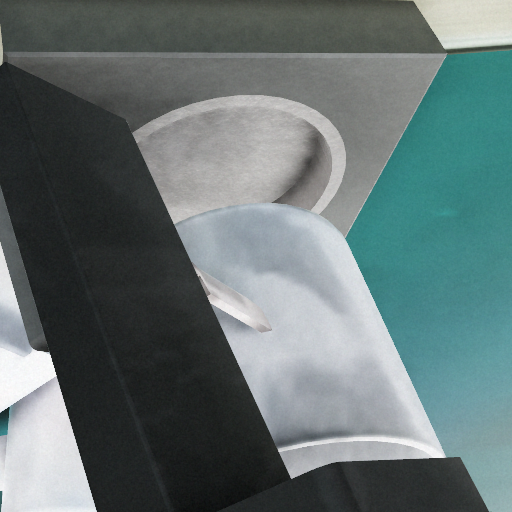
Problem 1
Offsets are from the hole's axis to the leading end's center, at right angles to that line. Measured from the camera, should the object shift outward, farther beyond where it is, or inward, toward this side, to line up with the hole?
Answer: Outward
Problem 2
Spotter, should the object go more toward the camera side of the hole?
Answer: No
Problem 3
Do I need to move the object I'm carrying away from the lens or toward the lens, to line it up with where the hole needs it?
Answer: I need to move it away from the lens.
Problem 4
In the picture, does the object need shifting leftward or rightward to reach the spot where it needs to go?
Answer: It needs shifting rightward.
